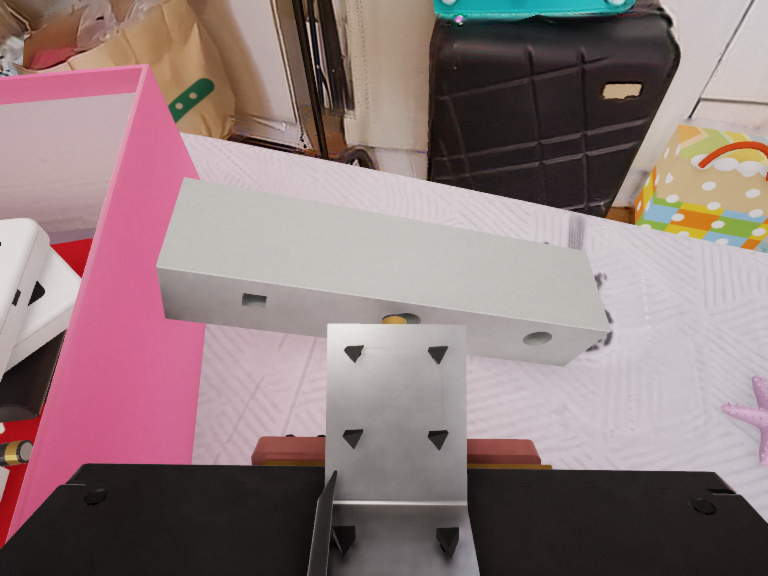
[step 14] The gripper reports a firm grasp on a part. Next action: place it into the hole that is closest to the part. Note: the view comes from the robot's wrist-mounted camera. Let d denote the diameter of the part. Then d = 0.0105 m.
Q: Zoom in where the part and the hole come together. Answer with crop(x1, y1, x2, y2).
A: crop(360, 280, 460, 380)
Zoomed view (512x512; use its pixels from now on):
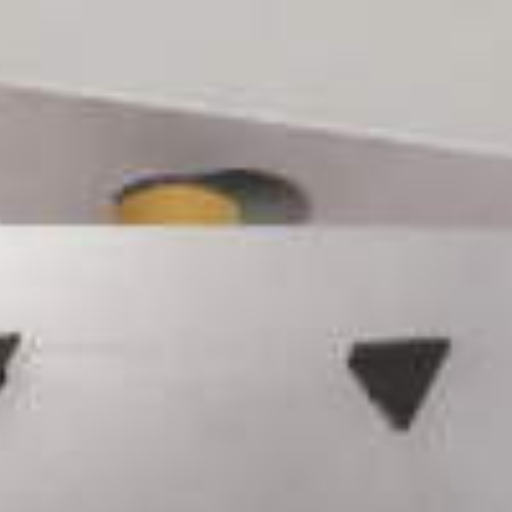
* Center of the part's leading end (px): x=174, y=202
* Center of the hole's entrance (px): x=233, y=210
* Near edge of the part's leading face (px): x=172, y=171
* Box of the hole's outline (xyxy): [154, 169, 311, 250]
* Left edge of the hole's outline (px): x=154, y=213
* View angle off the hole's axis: 59 deg
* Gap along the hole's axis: 0.48 cm
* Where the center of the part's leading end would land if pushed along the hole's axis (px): x=172, y=152
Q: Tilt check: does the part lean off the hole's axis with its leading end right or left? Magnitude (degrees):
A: 1 deg right
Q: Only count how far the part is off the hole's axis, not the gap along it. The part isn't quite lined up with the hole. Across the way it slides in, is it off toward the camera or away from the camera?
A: toward
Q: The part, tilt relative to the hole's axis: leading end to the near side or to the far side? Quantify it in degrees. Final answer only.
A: 3 deg to the near side
